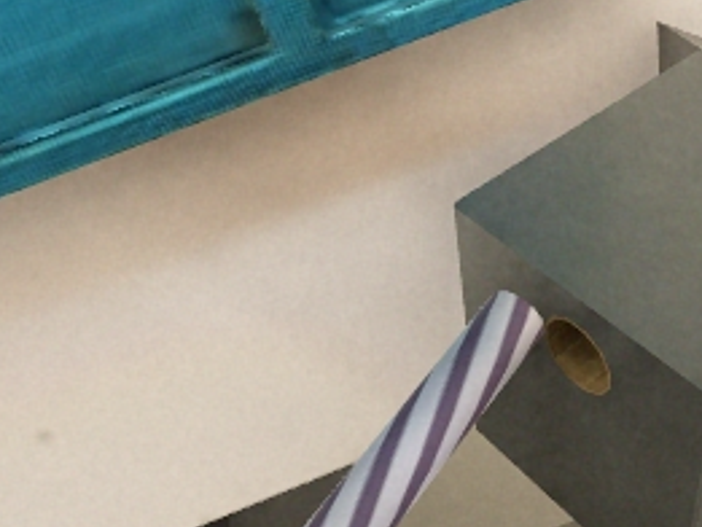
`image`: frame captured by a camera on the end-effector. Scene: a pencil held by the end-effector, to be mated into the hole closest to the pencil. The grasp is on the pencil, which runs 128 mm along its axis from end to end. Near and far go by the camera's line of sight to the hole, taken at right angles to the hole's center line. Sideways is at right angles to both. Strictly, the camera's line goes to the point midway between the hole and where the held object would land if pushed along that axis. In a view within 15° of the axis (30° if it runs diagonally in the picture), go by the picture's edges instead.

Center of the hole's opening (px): (576, 355)
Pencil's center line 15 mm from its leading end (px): (442, 410)
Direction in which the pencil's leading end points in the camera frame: [0.58, -0.68, 0.45]
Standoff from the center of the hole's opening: 2.8 mm

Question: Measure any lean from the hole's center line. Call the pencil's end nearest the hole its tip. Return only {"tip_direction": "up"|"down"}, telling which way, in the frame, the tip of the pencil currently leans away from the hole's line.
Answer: {"tip_direction": "up"}

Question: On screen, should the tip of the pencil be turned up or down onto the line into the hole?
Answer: down

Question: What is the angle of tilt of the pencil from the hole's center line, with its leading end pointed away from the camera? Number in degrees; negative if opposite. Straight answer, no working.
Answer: 0
